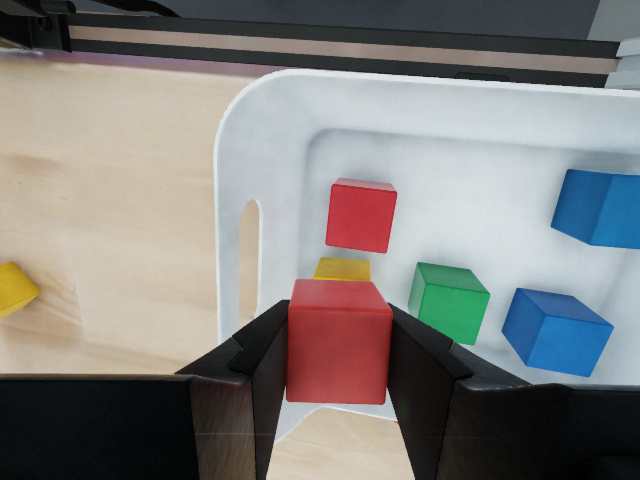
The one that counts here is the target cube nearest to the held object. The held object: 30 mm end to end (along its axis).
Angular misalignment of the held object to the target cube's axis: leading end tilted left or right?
left

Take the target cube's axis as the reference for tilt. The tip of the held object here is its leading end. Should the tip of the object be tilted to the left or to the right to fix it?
The tip should be tilted to the right.

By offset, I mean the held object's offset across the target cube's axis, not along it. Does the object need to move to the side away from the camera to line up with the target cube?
Yes

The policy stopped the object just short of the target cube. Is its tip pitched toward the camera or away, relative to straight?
Its tip is pitched away from the camera.

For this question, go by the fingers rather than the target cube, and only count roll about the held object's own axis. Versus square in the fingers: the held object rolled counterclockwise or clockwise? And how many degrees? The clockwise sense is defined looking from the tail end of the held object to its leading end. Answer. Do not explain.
clockwise, 1°
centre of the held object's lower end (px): [332, 316]
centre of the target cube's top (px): [339, 305]
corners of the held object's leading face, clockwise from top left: [295, 277], [373, 280], [368, 354], [292, 351]
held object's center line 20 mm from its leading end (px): [336, 341]
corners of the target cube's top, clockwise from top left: [311, 276], [371, 280], [367, 333], [311, 327]
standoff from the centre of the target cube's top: 36.2 mm
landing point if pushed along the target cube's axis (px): [340, 277]
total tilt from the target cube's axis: 13°
